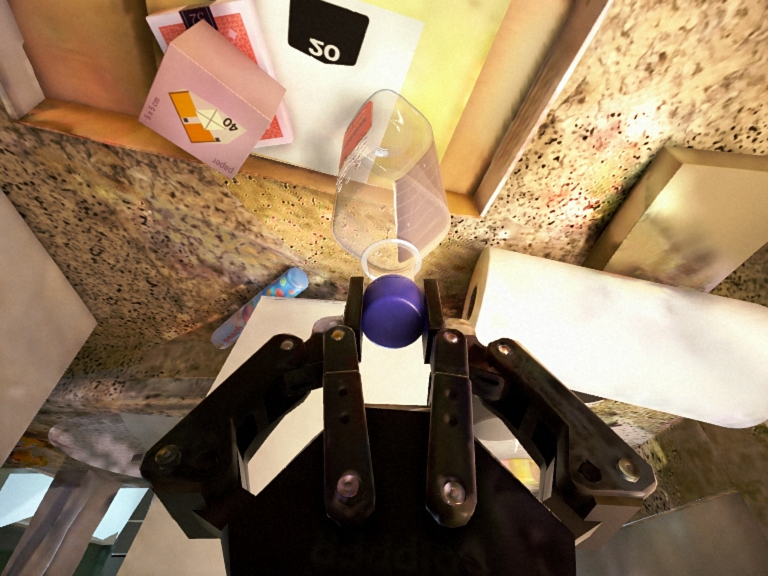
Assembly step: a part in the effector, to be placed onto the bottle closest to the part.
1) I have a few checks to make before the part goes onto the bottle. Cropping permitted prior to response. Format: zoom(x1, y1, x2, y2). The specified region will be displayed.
zoom(340, 250, 460, 370)
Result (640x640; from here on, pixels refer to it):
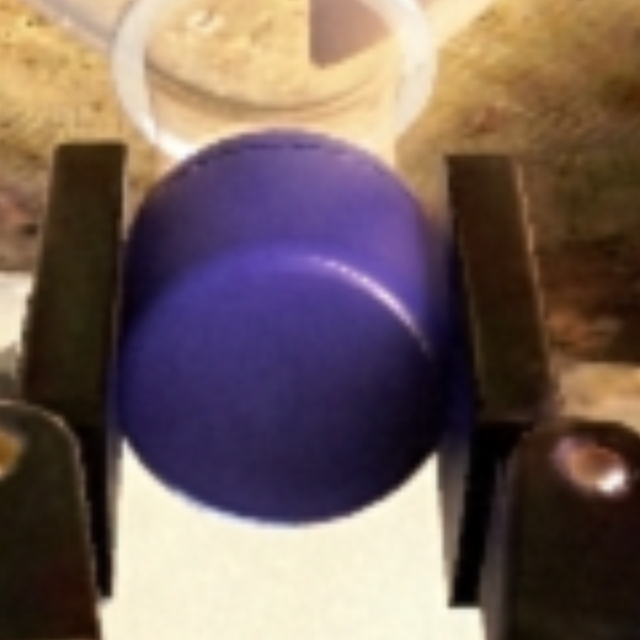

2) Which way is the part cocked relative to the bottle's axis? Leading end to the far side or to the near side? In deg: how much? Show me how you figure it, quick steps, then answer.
If it were straight, the part would be seen about 50° from end-on
It's seen about 31° from end-on
Its rear end leans 50 - 31 = 19° to the near side, so its leading end points to the far side
Answer: Far side, 19°

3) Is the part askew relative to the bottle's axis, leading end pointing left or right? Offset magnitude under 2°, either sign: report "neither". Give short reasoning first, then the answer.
Leading end at (281, 264)
20 mm back along its center line: (283, 388)
If it were straight, that would be at (286, 444)
The difference has a component of 1.4 px left
At about 11.89 px/mm, that's 1.4 / 11.89 = 0.1 mm
Its rear end leans asin(0.1 / 20) = 0° that way
Answer: neither

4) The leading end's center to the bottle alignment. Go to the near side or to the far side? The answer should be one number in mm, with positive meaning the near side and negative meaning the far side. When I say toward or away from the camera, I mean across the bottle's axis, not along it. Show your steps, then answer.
Leading end at (281, 264), bottle at (276, 203)
Gap along the axis ≈ 8.3 mm
Pushed straight on, it lands at (279, 197)
Its miss has a component of 5.9 px to the near side
Scale that way ≈ 6.99 px/mm
Offset = 5.9 / 6.99 = 0.8 mm
Answer: -0.8
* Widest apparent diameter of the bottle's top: 241 px
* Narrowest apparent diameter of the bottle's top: 158 px
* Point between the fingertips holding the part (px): (282, 226)
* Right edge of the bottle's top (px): (398, 200)
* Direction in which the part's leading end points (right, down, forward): [0.01, -0.49, 0.87]
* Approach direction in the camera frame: [-0.01, -0.75, 0.67]
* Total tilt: 19°
